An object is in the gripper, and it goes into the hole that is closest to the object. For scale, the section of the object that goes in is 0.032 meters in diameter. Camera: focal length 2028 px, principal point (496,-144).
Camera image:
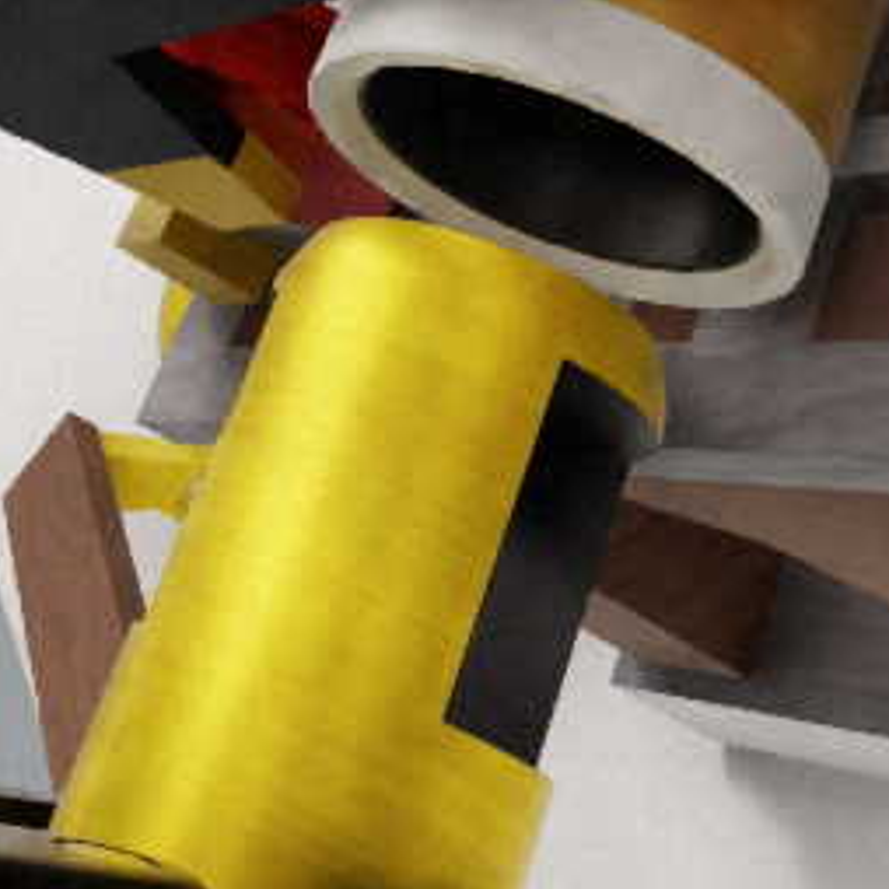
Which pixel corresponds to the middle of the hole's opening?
(547,183)
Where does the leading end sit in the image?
(487,300)
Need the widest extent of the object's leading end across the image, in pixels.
379 px
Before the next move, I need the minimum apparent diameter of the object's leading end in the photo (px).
113 px
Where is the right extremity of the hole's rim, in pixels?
(760,265)
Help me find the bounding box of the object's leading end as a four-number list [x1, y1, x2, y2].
[312, 211, 668, 381]
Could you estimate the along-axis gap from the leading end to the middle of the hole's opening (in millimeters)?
8.7 mm
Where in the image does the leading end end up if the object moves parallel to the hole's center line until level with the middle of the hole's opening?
(524,200)
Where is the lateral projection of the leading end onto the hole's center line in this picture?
(509,286)
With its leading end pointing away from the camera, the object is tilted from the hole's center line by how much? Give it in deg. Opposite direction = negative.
1
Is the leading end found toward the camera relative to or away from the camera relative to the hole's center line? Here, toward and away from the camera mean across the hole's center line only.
away
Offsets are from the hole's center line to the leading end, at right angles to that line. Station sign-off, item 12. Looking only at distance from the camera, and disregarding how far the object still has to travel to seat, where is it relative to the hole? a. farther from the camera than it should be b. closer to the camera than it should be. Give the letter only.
a
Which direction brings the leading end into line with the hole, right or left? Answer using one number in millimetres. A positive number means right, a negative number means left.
1.2
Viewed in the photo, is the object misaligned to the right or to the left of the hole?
Left
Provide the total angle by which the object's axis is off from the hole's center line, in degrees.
1°
